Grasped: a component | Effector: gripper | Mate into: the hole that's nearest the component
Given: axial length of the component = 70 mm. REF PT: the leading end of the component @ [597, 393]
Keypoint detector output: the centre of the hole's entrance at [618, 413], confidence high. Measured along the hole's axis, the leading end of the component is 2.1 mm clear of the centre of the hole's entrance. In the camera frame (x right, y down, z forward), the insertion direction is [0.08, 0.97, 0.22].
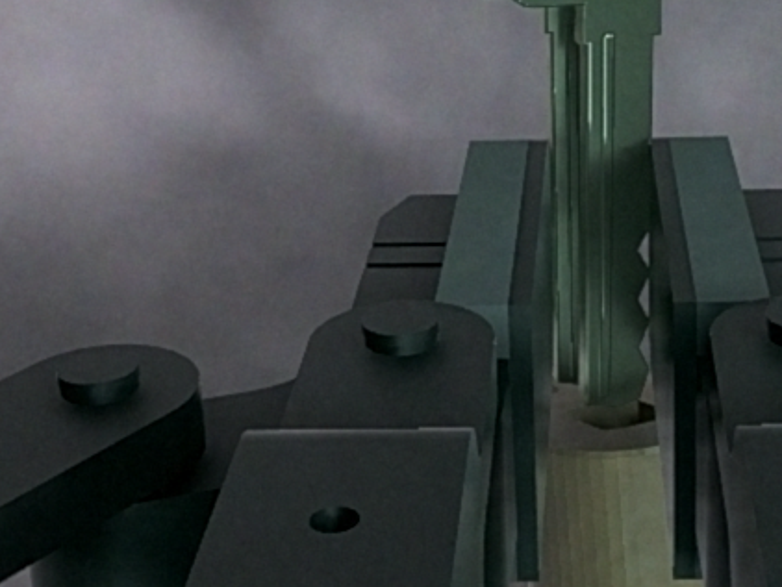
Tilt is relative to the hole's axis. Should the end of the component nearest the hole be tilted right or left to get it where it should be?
right

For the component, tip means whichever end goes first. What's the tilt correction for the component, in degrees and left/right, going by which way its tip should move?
3.7° right

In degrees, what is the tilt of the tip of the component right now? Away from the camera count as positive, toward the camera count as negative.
+14.5°

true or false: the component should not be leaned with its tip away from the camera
true
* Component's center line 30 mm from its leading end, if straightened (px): [573, 73]
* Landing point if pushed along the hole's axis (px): [599, 414]
